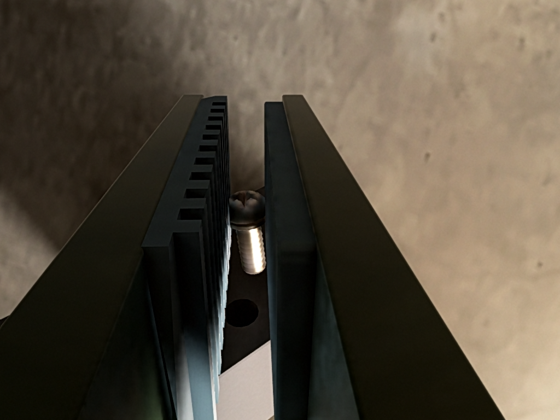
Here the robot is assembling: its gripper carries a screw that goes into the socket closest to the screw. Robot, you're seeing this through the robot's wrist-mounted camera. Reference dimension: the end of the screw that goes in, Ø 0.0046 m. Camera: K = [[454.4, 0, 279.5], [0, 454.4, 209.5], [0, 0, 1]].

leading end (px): (254, 266)
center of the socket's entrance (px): (241, 312)
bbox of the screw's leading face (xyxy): [242, 258, 266, 275]
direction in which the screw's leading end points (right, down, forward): [0.08, 0.80, 0.60]
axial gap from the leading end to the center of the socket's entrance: 12.8 mm
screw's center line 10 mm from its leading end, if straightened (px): (248, 227)
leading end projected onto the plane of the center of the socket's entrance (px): (259, 308)
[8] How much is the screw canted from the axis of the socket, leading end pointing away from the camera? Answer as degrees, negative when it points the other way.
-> -3
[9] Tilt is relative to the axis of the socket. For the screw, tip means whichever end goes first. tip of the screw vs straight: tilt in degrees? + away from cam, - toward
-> -3°
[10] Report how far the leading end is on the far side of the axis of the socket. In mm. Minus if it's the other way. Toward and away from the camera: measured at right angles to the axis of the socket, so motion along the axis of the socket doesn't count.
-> 0.2
